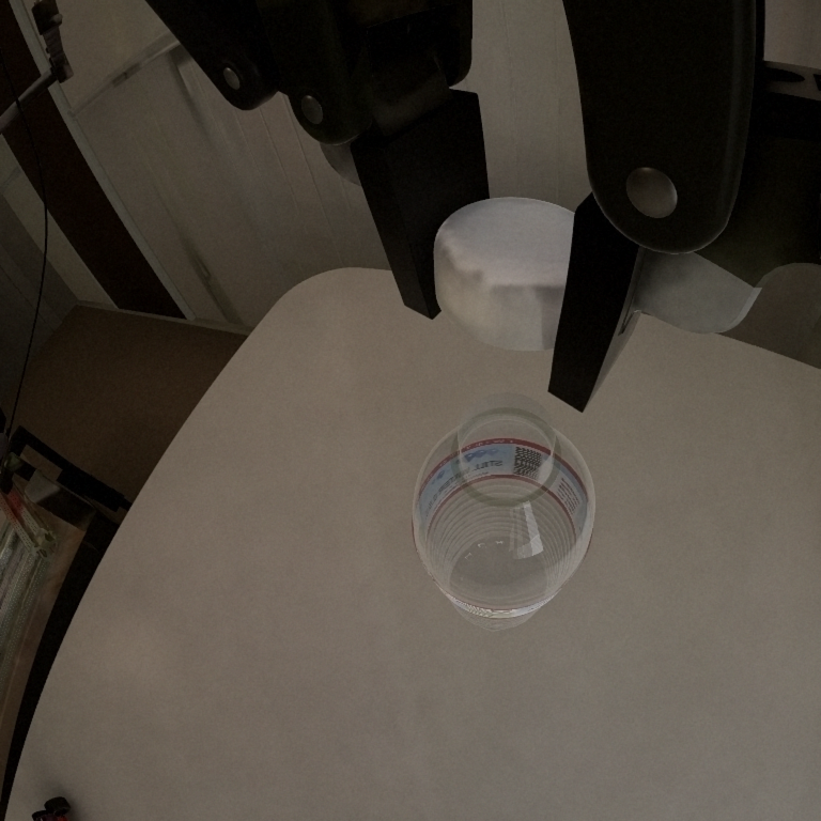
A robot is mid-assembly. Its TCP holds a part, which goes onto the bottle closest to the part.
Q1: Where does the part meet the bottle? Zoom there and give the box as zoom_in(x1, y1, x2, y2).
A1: zoom_in(350, 150, 770, 570)
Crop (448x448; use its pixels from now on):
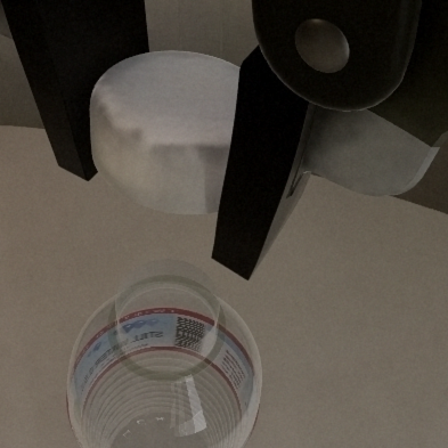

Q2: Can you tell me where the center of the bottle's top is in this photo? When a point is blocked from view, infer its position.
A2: (167, 301)

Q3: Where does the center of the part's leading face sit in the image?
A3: (179, 150)

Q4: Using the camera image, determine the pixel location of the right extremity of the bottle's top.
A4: (220, 303)

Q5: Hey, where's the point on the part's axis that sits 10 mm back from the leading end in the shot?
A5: (184, 100)

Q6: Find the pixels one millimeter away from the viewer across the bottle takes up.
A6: 4.1

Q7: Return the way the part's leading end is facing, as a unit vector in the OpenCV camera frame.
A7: [0.11, 0.53, 0.84]

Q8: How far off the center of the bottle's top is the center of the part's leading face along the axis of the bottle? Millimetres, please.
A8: 33.9 mm

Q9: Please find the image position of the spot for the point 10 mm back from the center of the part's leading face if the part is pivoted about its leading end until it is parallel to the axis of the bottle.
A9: (179, 98)

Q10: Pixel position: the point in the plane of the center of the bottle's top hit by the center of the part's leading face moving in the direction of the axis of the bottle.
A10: (176, 271)

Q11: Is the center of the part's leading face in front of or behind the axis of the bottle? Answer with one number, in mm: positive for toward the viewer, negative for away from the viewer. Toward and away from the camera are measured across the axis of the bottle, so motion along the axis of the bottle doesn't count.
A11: -7.8

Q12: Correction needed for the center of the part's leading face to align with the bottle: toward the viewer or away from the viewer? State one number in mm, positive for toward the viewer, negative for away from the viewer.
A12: 7.8

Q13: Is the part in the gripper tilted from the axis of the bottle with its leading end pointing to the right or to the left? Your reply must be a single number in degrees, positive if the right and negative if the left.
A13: -4

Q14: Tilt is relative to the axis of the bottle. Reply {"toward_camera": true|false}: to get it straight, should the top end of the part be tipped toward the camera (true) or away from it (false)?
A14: {"toward_camera": false}

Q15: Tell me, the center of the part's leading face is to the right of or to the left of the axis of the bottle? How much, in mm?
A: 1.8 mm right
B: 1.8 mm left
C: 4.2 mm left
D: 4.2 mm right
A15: A

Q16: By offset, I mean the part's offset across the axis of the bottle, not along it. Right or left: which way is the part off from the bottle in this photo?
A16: It's off to the right.

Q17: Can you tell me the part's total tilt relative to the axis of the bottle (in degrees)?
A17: 5
